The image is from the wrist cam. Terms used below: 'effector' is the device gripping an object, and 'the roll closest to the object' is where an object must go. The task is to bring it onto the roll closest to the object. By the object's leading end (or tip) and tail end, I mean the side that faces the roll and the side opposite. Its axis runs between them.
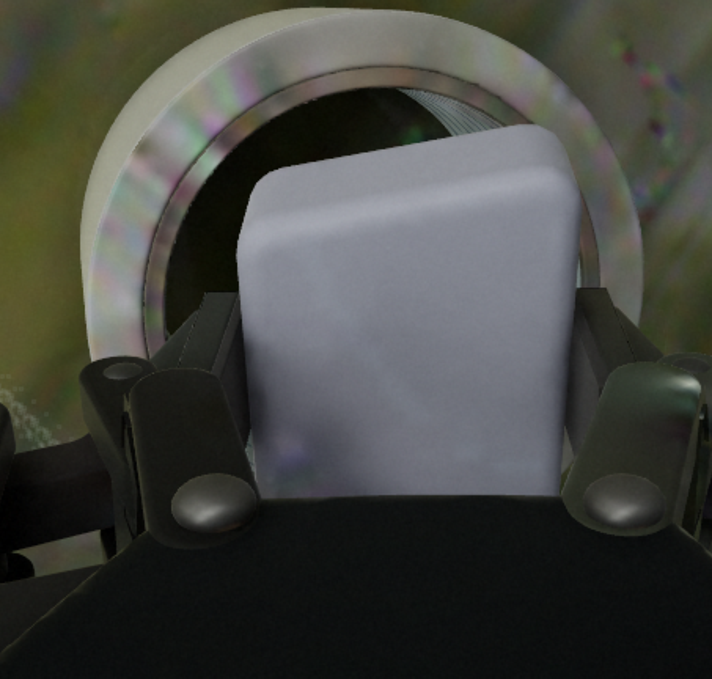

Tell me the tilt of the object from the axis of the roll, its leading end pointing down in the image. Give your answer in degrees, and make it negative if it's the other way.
-13

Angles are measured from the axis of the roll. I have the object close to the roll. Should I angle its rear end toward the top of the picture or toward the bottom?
Top

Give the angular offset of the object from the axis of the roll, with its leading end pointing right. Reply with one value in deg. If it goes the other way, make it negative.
15

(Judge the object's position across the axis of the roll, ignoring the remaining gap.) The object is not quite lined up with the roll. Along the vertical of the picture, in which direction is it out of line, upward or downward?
Downward

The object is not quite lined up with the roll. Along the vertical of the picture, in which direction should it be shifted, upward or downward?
Upward

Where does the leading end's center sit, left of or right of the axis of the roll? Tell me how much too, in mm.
0.0 mm

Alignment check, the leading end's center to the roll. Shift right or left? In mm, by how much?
0.0 mm

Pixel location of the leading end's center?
(408, 332)

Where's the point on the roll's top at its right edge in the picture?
(647, 286)

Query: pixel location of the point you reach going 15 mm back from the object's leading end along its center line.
(409, 380)

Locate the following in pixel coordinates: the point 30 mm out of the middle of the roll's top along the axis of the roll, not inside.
(434, 353)

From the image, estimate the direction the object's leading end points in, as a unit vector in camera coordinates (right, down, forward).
[-0.03, -0.49, 0.87]

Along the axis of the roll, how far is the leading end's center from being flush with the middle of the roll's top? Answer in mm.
15.3 mm

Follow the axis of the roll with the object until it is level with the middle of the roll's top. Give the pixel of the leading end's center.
(385, 309)

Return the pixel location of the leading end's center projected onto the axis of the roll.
(408, 328)

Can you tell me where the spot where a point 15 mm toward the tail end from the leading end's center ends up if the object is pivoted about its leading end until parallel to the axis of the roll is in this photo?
(435, 357)
